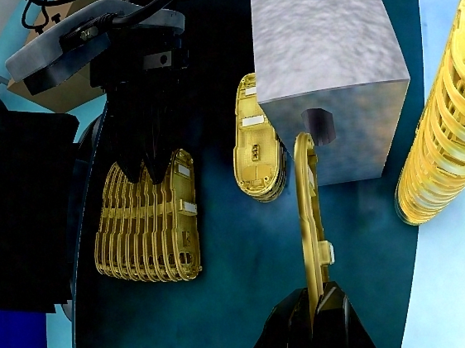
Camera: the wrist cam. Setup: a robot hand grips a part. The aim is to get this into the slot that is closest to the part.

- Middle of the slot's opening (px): (320, 128)
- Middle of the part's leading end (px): (304, 137)
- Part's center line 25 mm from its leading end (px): (312, 197)
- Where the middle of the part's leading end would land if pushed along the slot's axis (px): (303, 129)
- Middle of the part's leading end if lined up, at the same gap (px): (321, 136)
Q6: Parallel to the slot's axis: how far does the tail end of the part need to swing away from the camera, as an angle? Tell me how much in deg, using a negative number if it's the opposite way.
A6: -1
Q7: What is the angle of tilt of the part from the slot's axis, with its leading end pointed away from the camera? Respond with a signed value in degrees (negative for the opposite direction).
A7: -1
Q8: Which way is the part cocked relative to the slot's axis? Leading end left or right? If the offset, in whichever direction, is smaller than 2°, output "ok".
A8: ok
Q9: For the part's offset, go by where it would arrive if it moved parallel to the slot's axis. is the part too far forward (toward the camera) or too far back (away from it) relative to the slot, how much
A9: too far forward, 2 mm
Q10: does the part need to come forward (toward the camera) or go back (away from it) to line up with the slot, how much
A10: back, 2 mm
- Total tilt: 1°
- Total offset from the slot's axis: 7 mm
